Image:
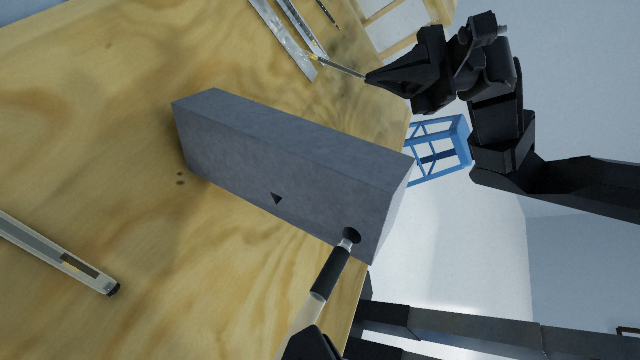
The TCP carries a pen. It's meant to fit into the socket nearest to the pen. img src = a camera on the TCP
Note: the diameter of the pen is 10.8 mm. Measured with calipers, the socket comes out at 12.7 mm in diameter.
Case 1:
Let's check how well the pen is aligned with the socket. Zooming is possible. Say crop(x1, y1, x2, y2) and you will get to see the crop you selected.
crop(280, 190, 380, 290)
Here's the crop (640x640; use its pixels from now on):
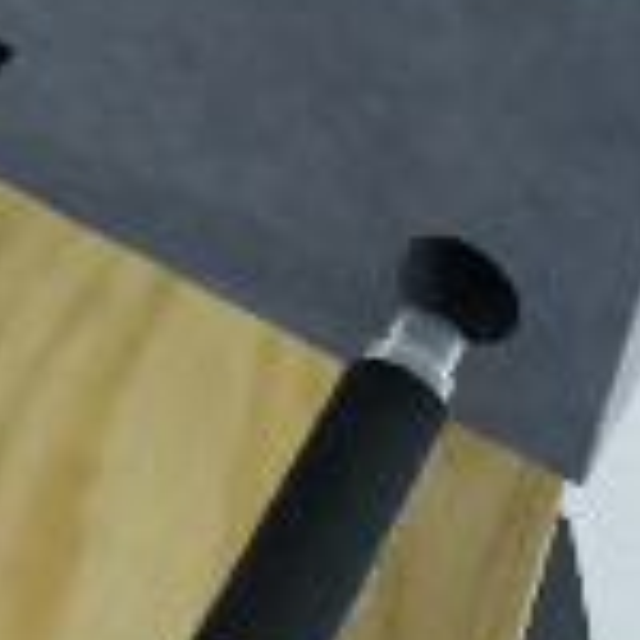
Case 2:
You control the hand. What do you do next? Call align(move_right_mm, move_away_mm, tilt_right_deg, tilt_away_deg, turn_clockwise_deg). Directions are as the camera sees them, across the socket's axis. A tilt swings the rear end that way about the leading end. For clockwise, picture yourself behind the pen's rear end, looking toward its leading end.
align(-0.2, -5.6, -6, -10, 0)
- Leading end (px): [430, 332]
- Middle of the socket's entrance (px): [457, 290]
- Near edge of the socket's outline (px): [483, 252]
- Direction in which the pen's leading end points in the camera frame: [0.48, -0.66, 0.59]
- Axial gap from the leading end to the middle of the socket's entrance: 1.3 mm
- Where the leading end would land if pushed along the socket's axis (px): [437, 323]
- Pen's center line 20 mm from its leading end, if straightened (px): [326, 482]
